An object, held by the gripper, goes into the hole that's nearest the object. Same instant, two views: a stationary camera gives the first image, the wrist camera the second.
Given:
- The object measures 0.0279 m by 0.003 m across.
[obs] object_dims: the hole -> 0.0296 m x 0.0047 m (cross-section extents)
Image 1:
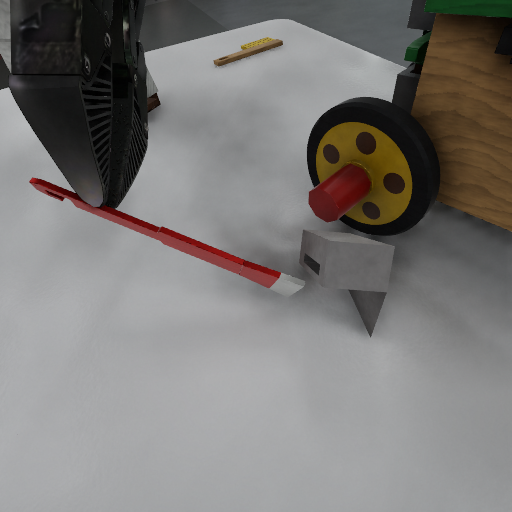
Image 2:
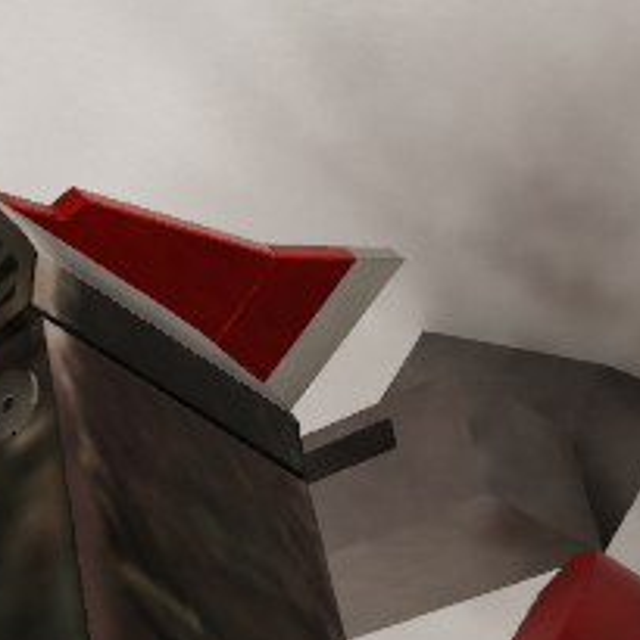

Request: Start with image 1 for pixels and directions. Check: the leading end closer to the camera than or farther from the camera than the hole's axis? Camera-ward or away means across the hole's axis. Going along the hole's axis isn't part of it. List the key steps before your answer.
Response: Image 1: leading end at (296, 290), hole at (311, 263)
Image 2: leading end at (340, 330), hole at (305, 469)
Let g be the gap along the axis, d the offset away from image 1's camera, and s the offset downward in image 1
s ≈ 13.5 mm
In image 1 it looks 6.2 mm out along the axis: 0.97 g + 0.25 d - 0.01 s = 6.2
In image 2 it looks -20.1 mm across the axis (down is positive): -0.82 d - 0.57 s = -20.1
Solving: g = 2.6 mm, d = 15.1 mm
=> farther

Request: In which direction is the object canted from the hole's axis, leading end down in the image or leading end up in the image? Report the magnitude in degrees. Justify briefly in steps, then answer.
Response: Leading end at (296, 290)
50 mm back along its center line: (204, 252)
If it were straight, that would be at (197, 282)
The difference has a component of 30.4 px up in the image
At about 2.01 px/mm, that's 30.4 / 2.01 = 15.1 mm
Its tail end leans asin(15.1 / 50) = 18° that way, so its leading end points down in the image
=> down, 18 degrees

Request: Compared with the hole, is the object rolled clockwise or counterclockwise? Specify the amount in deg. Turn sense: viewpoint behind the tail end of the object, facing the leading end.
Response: counterclockwise, 29 degrees

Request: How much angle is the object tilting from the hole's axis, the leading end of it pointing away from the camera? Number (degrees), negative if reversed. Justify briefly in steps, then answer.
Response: If it were straight, the object would be seen about 78° from end-on
It's seen about 78° from end-on
Its tail end leans 78 - 78 = 0°
=> 0

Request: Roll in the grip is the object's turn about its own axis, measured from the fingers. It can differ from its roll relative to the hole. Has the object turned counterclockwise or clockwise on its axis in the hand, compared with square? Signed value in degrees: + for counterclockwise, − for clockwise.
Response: 23

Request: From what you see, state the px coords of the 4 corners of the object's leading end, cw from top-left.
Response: (289, 292), (306, 280), (304, 286), (288, 297)

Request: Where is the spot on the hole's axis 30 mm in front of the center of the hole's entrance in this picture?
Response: (246, 257)

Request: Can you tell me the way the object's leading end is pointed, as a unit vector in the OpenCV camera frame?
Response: [0.92, 0.38, 0.04]

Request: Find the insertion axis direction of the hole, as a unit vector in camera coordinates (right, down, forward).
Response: [0.99, 0.08, 0.07]

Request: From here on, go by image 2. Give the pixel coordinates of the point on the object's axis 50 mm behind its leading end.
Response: (146, 282)

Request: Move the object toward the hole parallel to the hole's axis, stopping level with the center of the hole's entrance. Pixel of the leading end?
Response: (352, 337)

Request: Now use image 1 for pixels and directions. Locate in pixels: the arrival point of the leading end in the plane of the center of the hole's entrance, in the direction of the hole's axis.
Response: (301, 290)
